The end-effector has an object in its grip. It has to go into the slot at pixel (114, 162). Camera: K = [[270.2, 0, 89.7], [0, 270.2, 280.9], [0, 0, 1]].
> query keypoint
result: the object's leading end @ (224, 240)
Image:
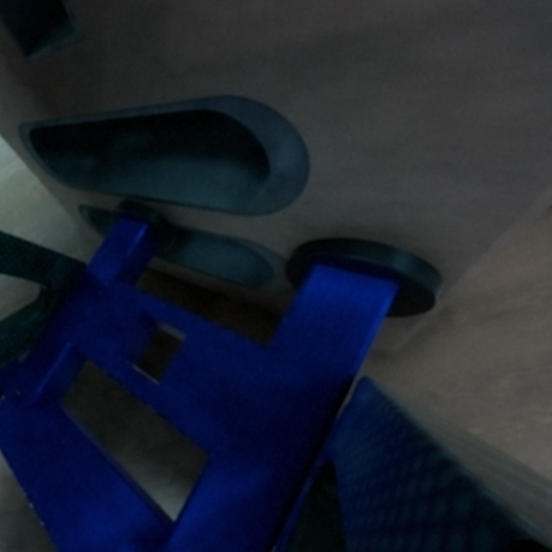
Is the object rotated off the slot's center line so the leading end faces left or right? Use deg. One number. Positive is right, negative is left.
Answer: -1
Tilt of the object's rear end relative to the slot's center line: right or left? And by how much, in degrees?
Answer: Right, 1 degree
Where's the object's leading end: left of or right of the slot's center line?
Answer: Right
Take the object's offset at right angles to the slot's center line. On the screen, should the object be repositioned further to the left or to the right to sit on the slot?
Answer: It should be repositioned further to the left.
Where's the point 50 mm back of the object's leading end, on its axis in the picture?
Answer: (123, 409)
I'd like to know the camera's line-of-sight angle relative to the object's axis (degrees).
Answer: 62 degrees
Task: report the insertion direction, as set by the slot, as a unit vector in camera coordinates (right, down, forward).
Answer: [0.56, -0.81, 0.14]
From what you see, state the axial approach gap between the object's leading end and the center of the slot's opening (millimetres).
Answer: 2 mm
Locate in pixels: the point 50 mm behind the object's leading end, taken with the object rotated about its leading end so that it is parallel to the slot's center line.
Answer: (120, 407)
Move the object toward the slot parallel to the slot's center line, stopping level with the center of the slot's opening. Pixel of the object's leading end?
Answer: (228, 234)
